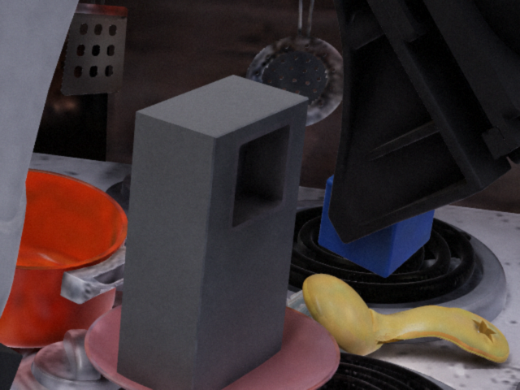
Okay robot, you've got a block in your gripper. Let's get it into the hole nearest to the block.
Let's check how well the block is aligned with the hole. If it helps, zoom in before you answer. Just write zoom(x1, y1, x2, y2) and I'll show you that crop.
zoom(160, 20, 440, 300)
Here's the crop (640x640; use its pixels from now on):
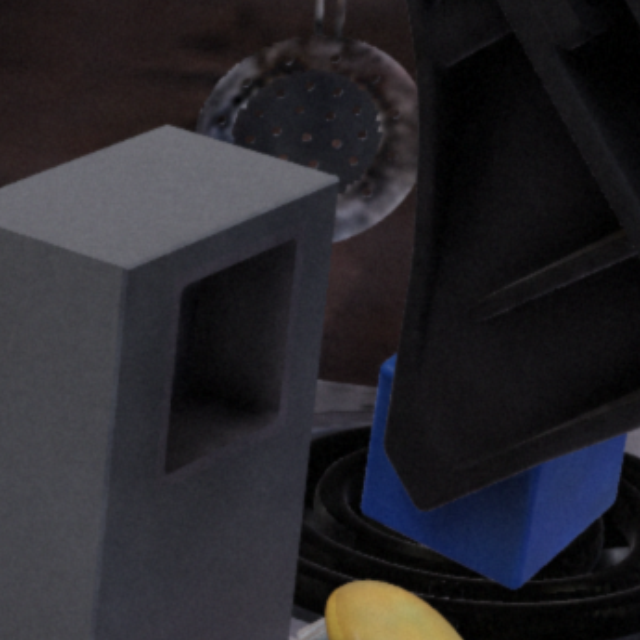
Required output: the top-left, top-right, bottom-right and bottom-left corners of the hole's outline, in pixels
[181, 287], [297, 236], [278, 419], [163, 476]
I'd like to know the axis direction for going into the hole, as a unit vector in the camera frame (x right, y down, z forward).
[-0.83, -0.28, 0.49]
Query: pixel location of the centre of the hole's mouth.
[231, 355]
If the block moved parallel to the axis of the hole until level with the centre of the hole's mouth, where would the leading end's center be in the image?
[233, 334]
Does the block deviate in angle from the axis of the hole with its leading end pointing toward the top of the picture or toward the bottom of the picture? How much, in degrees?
7 degrees up
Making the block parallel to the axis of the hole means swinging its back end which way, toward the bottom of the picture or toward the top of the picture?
up
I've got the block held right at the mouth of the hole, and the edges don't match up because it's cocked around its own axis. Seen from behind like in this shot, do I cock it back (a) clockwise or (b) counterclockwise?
a
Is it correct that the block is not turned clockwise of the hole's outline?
Yes
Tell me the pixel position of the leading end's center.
[420, 396]
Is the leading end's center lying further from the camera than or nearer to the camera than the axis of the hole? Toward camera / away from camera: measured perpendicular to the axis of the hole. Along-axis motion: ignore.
nearer
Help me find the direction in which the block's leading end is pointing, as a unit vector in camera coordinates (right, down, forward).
[-0.81, -0.41, 0.42]
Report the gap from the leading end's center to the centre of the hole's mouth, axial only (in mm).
35
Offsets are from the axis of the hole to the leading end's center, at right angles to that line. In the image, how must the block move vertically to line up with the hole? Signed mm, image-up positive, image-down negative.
-3 mm
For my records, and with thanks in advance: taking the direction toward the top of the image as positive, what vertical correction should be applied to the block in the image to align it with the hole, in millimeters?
-3 mm
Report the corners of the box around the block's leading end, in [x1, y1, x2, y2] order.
[356, 278, 484, 514]
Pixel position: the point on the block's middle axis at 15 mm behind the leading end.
[501, 436]
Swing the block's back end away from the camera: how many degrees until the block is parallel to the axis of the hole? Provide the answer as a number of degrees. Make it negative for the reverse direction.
-4
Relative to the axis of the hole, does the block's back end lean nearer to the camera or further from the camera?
further
